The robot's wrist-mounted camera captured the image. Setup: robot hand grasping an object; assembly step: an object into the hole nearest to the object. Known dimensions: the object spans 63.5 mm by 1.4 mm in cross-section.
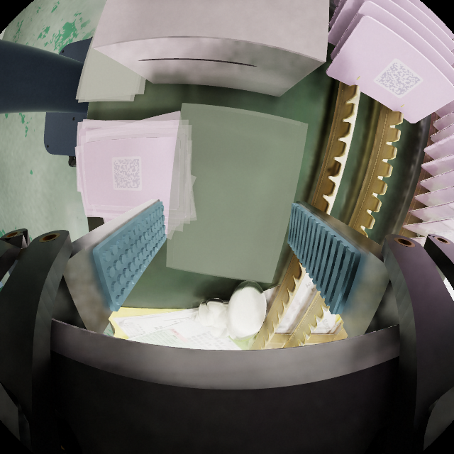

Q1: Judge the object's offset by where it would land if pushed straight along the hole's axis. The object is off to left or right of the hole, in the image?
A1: Right
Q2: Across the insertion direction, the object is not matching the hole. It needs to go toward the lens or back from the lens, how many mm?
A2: Back from the lens, 6 mm.
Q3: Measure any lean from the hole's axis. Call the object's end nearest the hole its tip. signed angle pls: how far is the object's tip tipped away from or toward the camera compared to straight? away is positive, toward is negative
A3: +5°
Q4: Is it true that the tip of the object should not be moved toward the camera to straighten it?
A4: No
